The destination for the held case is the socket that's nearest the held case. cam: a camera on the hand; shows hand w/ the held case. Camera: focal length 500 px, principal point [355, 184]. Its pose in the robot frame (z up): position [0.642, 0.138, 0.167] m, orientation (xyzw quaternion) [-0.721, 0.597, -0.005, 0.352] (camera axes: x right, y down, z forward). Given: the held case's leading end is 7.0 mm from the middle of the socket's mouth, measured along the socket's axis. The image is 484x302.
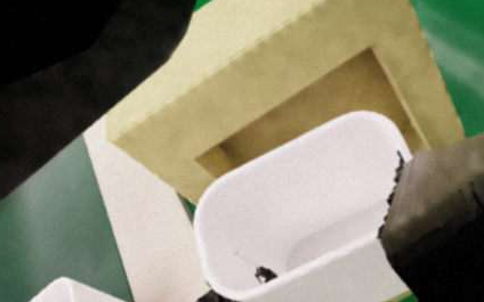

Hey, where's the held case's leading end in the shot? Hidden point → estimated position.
[317, 184]
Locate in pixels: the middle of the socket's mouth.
[328, 158]
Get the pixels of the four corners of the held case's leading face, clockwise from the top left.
[203, 184], [361, 104], [404, 185], [287, 241]
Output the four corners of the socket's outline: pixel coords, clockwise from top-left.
[193, 159], [374, 42], [435, 158], [294, 244]
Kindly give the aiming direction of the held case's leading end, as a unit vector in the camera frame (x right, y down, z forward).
[-0.34, -0.82, 0.46]
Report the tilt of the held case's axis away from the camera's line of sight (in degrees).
61°
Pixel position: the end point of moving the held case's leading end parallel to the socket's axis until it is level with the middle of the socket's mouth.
[309, 165]
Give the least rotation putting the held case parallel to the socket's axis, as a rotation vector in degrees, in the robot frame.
[-8, 9, 5]
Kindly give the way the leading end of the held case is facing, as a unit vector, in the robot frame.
[0.80, 0.56, 0.21]
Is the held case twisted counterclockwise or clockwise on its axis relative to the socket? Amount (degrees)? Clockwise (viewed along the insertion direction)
clockwise, 3°
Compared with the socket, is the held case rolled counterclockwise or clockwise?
clockwise
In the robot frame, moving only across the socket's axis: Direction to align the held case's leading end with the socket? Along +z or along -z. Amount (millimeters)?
-z, 1.5 mm
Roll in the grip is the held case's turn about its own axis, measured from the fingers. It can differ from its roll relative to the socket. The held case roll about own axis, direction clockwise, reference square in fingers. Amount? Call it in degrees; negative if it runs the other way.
9
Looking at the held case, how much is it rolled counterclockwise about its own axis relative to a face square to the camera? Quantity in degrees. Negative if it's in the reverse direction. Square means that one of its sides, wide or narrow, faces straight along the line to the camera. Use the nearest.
11
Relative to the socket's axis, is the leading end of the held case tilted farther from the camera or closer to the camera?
closer
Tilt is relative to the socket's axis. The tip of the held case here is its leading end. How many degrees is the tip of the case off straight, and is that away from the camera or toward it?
13°, toward the camera
